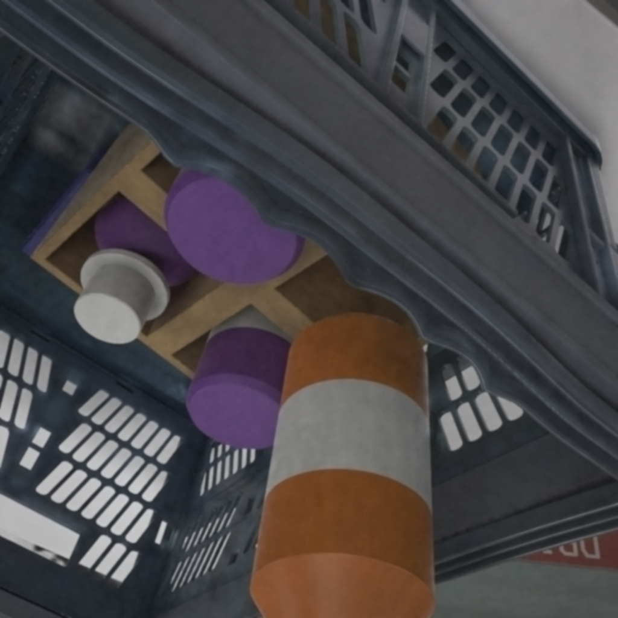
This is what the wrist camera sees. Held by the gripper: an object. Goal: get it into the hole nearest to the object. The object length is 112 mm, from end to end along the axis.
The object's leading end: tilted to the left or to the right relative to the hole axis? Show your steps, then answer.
Leading end at (357, 357)
50 mm back along its center line: (347, 509)
If it were straight, that would be at (332, 506)
The difference has a component of 15.0 px to the right
At about 4.19 px/mm, that's 15.0 / 4.19 = 3.6 mm
Its tail end leans asin(3.6 / 50) = 4° that way, so its leading end points to the left
=> Left

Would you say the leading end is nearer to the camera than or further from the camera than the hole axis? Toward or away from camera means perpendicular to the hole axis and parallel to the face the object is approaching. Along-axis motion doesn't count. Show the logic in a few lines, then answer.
Leading end at (357, 357), hole at (370, 300)
Gap along the axis ≈ 33.4 mm
Pushed straight in, it lands at (369, 284)
Its miss has a component of 15.4 px nearer to the camera
Scale that way ≈ 2.29 px/mm
Offset = 15.4 / 2.29 = 6.7 mm
=> Nearer

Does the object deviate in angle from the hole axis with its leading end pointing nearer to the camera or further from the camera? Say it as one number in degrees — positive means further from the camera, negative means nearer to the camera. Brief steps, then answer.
If it were straight, the object would be seen about 46° from end-on
It's seen about 47° from end-on
Its tail end leans 47 - 46 = 1° further from the camera, so its leading end points nearer to the camera
=> -1

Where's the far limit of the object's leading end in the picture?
(350, 398)

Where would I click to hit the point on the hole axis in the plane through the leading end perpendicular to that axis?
(358, 373)
